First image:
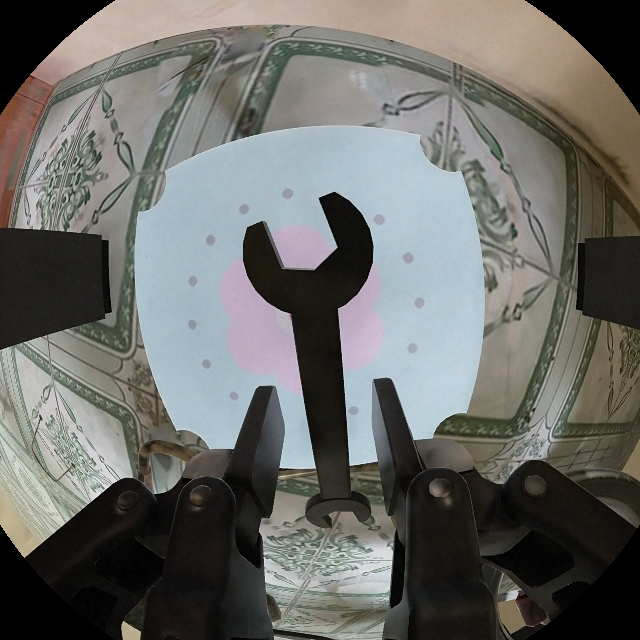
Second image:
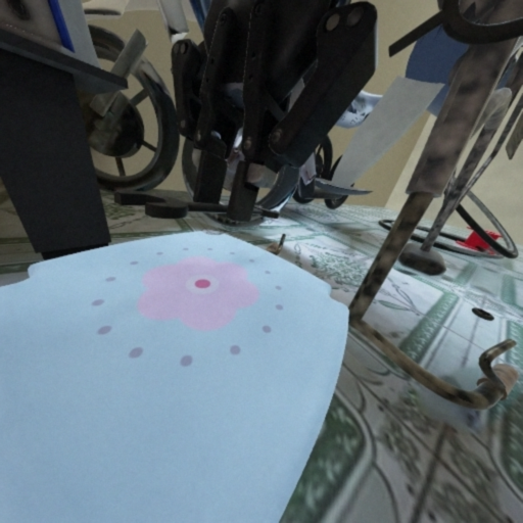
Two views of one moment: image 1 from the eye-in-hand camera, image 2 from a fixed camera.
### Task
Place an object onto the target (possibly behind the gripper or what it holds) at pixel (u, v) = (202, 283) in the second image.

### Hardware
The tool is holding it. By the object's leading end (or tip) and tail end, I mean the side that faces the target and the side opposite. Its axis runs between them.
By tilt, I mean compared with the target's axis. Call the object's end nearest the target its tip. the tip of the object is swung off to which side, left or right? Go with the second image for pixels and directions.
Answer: left

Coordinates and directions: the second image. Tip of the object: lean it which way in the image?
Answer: Right

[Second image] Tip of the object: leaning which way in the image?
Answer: Left

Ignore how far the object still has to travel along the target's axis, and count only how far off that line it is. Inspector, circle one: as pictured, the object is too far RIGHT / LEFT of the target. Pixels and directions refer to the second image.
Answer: Right

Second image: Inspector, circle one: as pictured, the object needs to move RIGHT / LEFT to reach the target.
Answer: Left

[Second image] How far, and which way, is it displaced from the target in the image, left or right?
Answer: 14 mm right

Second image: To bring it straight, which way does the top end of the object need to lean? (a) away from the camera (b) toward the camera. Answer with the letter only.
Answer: b

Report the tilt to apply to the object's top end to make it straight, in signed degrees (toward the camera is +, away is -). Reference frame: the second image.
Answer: +4.1°

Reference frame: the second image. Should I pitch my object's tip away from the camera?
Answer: Yes.

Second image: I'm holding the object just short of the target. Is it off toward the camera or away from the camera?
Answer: It's off away from the camera.

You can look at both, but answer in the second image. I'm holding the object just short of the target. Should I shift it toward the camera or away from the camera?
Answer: I should shift it toward the camera.

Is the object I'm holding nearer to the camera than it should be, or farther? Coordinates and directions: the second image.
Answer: It's farther than it should be.
